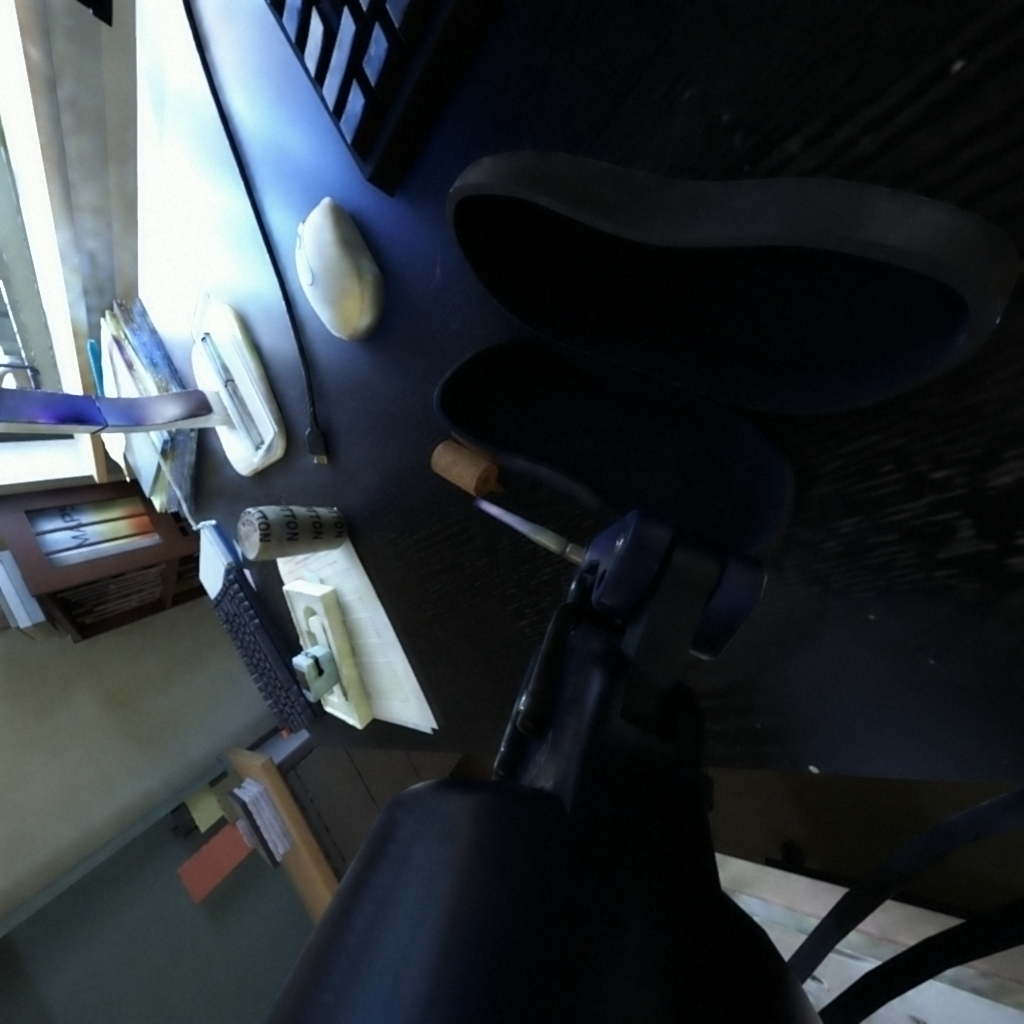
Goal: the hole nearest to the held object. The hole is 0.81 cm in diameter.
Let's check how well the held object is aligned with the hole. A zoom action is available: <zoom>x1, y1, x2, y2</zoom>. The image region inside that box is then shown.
<zoom>430, 450, 530, 550</zoom>
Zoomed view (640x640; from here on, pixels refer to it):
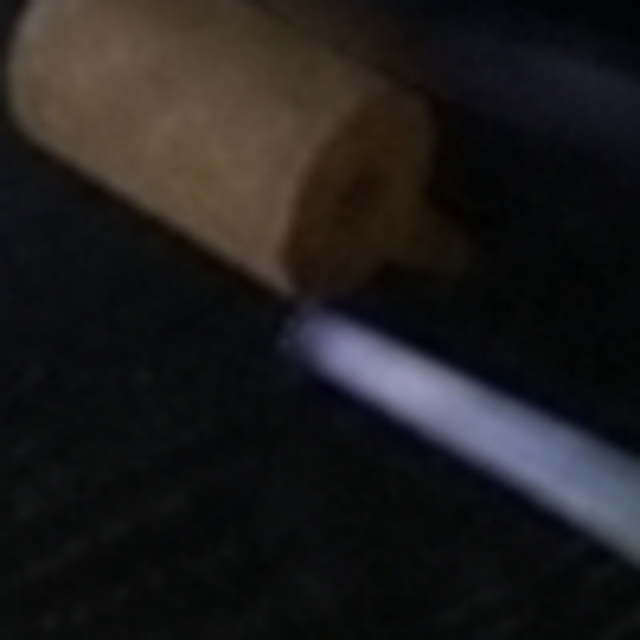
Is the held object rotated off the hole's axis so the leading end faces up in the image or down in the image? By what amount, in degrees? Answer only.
down, 3.2 deg
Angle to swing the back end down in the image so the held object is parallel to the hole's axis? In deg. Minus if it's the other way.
3.2
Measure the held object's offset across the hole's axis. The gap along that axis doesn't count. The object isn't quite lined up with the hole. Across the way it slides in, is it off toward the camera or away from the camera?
toward
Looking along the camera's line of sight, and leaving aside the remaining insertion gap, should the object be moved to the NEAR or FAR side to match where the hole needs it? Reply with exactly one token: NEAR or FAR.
FAR
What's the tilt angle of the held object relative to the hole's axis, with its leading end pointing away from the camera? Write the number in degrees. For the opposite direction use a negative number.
-3.0
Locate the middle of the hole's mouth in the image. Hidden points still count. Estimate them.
(360, 199)
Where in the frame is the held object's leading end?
(301, 329)
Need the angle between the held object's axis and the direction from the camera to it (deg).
65.5 deg
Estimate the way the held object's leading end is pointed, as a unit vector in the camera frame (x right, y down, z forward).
[-0.84, -0.44, 0.31]
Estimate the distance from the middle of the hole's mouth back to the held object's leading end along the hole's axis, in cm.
0.4 cm
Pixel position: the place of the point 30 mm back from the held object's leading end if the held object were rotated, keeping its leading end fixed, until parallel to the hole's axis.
(554, 486)
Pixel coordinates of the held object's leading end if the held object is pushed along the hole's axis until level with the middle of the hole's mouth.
(272, 312)
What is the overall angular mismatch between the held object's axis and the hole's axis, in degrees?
4.4 deg
